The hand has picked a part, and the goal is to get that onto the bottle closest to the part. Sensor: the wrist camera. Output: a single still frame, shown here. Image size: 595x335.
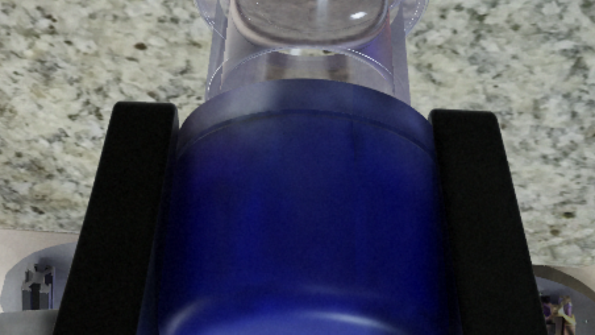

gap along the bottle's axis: 7 mm
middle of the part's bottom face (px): (307, 152)
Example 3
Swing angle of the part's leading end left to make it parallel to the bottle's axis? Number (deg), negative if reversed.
-0.3
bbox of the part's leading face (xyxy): [177, 76, 441, 213]
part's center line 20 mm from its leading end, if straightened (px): (303, 323)
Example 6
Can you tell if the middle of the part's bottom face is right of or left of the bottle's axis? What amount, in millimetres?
0 mm
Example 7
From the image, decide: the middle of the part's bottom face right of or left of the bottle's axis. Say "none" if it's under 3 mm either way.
none
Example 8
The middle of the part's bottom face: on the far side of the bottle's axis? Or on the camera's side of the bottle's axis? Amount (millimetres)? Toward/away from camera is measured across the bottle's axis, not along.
0 mm
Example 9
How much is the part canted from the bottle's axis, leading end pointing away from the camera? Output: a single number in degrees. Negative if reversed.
-3.6
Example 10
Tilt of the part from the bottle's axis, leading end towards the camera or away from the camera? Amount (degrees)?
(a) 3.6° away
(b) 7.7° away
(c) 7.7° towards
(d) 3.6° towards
d
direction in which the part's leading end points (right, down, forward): [0.08, -0.73, 0.68]
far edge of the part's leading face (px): (305, 212)
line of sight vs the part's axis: 59.9°
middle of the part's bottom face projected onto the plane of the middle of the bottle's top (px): (308, 103)
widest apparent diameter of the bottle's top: 207 px
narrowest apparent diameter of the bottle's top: 124 px
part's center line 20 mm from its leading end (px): (304, 328)
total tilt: 3.6°
